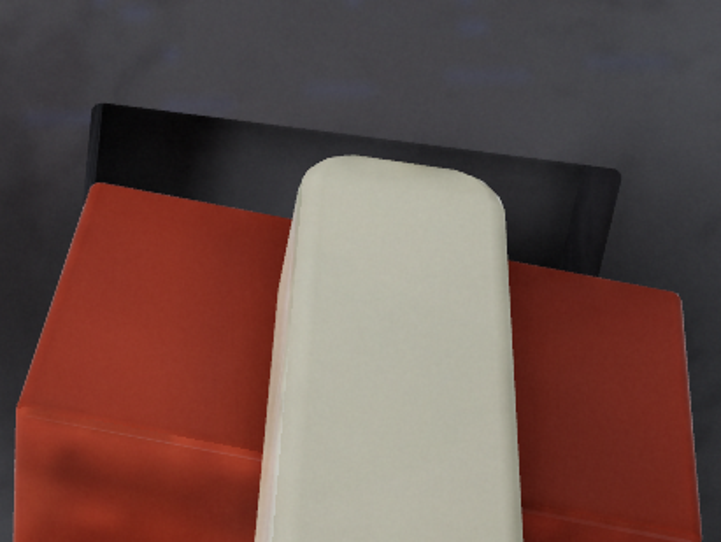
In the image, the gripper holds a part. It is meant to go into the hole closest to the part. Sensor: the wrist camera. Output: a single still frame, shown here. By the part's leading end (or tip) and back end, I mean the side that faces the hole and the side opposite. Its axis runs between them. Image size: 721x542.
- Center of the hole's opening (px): (342, 248)
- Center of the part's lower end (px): (365, 327)
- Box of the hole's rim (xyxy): [69, 101, 625, 384]
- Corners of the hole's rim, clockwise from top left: (93, 101), (625, 170), (572, 384), (69, 323)
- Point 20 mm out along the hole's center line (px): (348, 342)
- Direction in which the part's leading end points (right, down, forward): [0.13, -0.62, 0.78]
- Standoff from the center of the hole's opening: 19.5 mm
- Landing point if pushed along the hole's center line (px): (357, 236)
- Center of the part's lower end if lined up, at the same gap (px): (348, 339)

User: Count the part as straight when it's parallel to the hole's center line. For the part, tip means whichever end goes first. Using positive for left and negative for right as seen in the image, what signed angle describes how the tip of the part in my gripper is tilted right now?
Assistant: -9.0°

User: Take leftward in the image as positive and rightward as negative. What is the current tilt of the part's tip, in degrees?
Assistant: -9.0°

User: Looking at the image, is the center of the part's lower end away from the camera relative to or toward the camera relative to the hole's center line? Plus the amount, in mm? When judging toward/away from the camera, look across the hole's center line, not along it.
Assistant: Toward, 1.4 mm

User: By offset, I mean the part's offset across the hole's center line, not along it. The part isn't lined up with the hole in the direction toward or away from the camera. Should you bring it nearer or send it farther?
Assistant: Farther

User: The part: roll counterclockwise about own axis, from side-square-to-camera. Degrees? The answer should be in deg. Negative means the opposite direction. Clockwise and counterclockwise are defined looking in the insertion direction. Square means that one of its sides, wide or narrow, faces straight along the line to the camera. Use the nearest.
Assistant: -4.6

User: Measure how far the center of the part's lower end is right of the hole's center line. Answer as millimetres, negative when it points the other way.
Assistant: 1.9

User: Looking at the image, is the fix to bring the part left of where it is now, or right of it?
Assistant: The fix is to bring it left.

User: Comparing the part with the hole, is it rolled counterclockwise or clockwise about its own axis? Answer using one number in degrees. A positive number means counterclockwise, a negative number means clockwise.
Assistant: -0.6

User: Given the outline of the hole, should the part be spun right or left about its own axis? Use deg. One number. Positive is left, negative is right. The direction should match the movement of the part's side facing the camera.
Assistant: 0.6

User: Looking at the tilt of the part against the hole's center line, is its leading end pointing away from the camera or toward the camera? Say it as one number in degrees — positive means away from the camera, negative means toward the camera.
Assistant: -15.5
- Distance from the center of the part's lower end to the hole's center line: 2.3 mm
